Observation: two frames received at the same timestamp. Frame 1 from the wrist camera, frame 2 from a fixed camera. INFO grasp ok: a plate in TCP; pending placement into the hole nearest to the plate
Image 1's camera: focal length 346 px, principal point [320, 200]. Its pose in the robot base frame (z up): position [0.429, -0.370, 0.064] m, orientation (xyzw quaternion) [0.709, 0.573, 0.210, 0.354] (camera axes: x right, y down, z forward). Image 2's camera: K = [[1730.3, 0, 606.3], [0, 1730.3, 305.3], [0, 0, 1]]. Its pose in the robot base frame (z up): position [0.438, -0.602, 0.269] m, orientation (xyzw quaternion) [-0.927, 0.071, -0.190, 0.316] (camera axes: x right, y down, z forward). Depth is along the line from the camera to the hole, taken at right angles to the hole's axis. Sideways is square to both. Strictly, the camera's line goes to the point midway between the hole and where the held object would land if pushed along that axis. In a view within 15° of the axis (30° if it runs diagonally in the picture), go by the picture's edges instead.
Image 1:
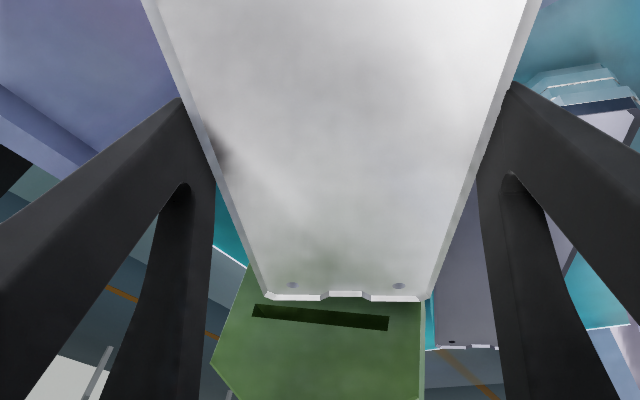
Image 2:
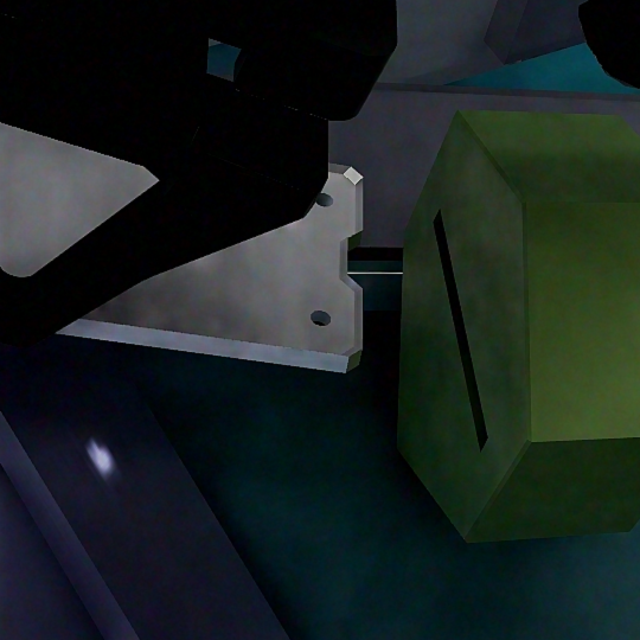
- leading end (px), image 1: [345, 294]
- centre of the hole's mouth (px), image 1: [316, 316]
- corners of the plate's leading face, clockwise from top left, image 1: [271, 287], [423, 289], [426, 302], [269, 300]
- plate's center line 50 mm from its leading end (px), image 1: [342, 187]
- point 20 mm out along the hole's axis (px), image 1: [300, 290]
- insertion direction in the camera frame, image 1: [0.26, 0.66, 0.70]
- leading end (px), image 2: [361, 266]
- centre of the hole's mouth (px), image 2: [459, 325]
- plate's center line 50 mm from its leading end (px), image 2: [99, 225]
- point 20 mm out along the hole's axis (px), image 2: [359, 327]
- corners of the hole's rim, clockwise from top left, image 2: [439, 206], [488, 439], [480, 452], [432, 221]
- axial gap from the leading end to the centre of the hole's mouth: 17.1 mm
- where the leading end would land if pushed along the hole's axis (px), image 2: [445, 266]
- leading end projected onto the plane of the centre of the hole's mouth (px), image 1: [355, 317]
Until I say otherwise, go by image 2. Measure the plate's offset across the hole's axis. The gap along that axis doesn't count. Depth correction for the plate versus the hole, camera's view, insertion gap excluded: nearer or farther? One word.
nearer
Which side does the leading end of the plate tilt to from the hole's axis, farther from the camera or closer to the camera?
closer
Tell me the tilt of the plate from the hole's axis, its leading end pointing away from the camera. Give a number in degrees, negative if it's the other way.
-6
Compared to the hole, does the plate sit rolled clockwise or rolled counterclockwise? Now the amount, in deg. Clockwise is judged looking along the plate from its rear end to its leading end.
counterclockwise, 10°
